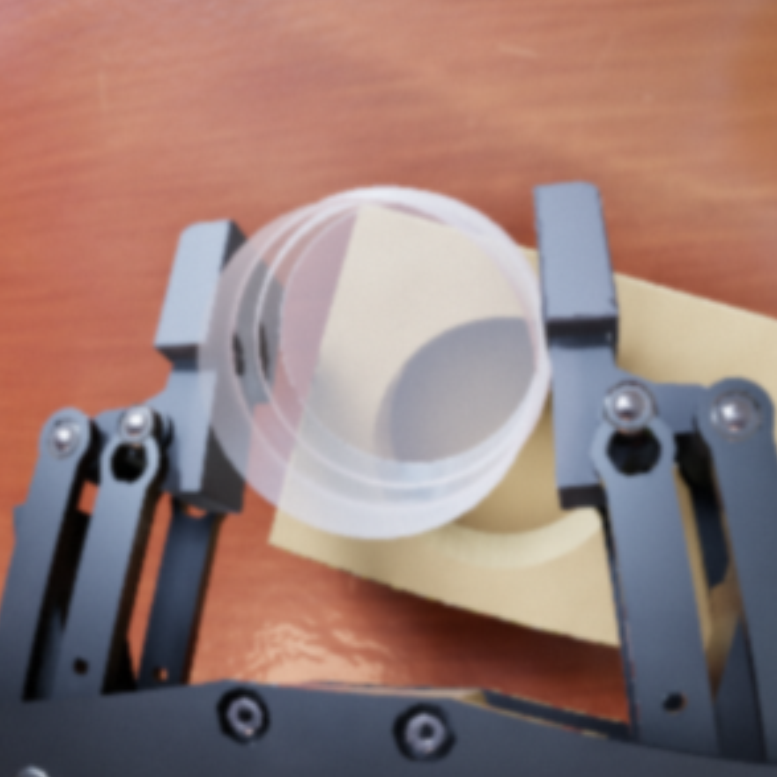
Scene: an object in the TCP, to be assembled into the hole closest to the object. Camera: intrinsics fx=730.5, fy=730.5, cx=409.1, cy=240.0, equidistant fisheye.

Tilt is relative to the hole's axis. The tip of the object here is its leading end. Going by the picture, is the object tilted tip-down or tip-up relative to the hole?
tip-up
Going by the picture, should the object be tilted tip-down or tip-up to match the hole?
tip-down
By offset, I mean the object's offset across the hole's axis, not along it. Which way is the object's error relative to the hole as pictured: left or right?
Left
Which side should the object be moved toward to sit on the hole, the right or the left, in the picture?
right
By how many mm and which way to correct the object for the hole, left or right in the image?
12 mm right
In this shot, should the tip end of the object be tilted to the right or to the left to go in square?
It should be tilted to the left.
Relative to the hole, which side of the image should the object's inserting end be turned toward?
Left
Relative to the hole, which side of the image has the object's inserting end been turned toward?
Right
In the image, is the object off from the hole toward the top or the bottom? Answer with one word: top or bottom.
top
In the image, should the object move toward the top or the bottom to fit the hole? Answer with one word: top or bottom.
bottom
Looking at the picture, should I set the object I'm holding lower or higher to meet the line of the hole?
lower
